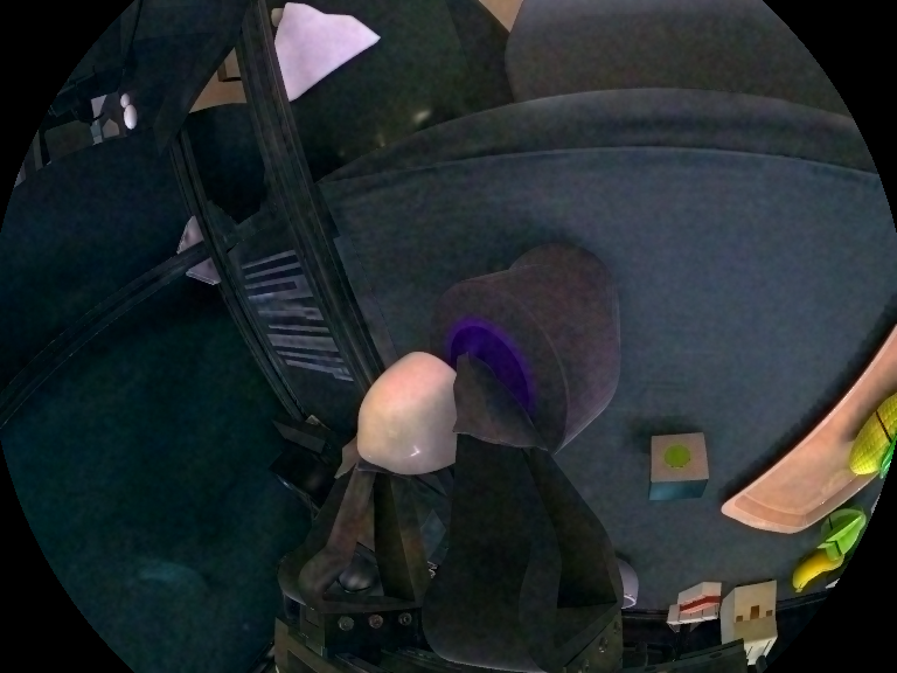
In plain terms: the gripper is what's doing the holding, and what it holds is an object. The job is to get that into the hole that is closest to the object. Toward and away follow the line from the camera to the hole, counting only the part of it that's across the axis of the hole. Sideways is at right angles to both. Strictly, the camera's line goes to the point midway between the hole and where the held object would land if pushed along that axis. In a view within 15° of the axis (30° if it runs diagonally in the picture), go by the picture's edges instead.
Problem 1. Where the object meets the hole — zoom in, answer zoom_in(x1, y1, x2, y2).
zoom_in(300, 270, 630, 600)
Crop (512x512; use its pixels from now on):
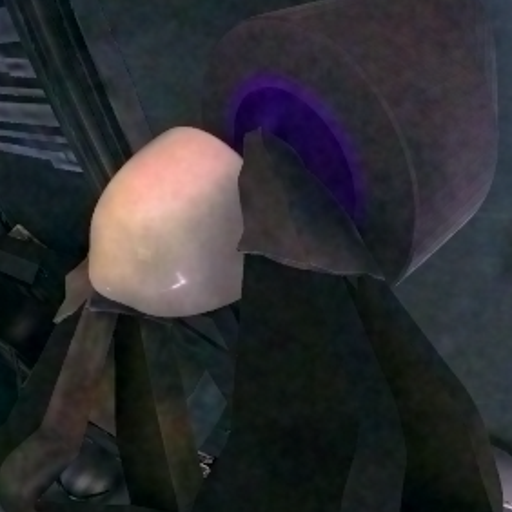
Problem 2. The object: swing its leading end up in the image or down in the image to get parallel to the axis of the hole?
down
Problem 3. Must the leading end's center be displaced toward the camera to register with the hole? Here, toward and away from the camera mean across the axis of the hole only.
yes
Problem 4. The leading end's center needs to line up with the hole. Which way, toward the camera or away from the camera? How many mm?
toward, 4.6 mm
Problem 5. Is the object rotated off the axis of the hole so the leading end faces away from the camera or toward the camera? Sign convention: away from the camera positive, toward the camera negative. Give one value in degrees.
+7
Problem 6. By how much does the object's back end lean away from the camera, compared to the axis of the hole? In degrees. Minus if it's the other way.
-7
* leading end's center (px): (214, 207)
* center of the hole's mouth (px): (287, 170)
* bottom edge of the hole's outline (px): (327, 248)
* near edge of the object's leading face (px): (265, 181)
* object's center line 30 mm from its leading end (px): (101, 278)
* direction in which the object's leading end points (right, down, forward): [0.69, -0.34, 0.64]
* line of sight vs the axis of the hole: 55°
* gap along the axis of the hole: 18.3 mm
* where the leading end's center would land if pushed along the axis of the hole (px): (278, 176)
